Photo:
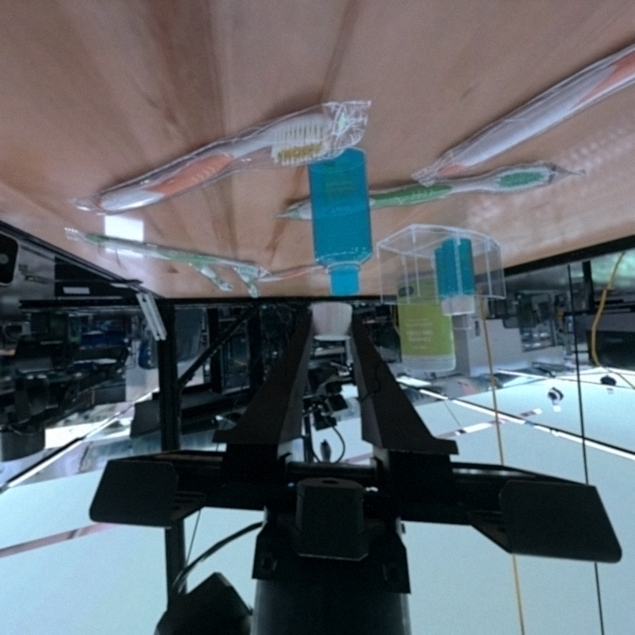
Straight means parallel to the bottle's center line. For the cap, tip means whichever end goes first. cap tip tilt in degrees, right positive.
3
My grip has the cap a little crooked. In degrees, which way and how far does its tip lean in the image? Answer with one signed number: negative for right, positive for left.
-3°
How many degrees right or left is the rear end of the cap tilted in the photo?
3° left.
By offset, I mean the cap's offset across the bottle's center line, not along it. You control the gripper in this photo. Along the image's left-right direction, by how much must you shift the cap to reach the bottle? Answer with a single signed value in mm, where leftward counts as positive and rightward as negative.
-8.8 mm
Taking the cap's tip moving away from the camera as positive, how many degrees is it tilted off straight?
10°
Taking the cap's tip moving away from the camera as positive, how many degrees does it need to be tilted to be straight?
-10°
